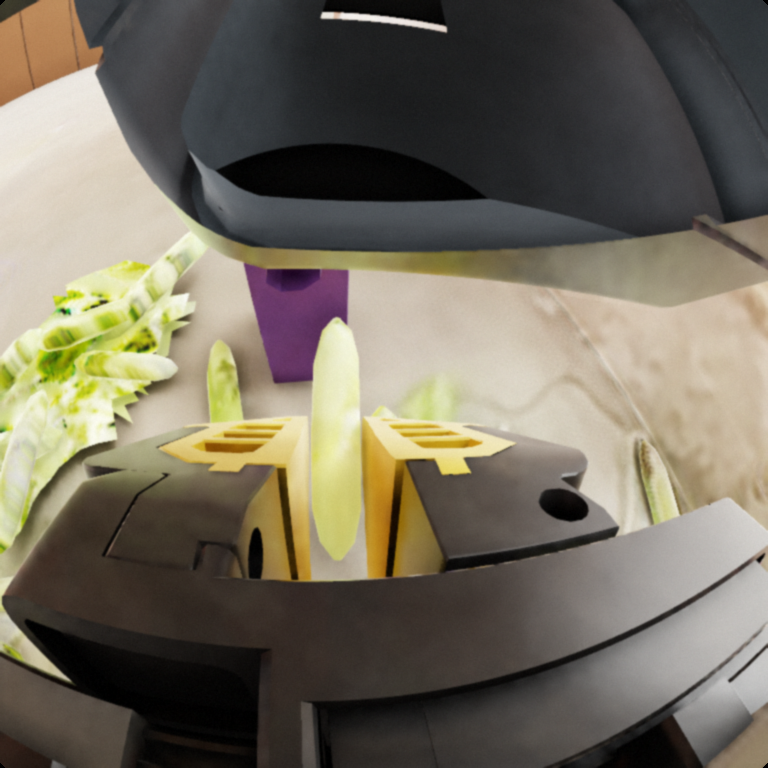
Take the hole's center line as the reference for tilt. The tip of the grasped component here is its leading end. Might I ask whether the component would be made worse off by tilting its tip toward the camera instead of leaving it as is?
Yes

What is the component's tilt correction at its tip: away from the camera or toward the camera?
The tip needs 14° away from the camera.

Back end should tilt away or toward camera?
toward

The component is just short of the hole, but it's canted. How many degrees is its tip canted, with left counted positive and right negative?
-5°

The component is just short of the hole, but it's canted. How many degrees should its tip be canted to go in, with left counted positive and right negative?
+5°

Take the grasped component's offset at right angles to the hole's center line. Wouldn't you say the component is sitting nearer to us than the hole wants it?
No

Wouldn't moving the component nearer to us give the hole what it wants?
Yes

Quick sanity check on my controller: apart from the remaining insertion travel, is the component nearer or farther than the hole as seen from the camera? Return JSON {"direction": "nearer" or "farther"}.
{"direction": "farther"}

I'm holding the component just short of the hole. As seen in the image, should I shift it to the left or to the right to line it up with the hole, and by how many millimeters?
To the left, 12.3 mm

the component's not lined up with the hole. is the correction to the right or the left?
to the left

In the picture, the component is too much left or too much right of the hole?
Too much right
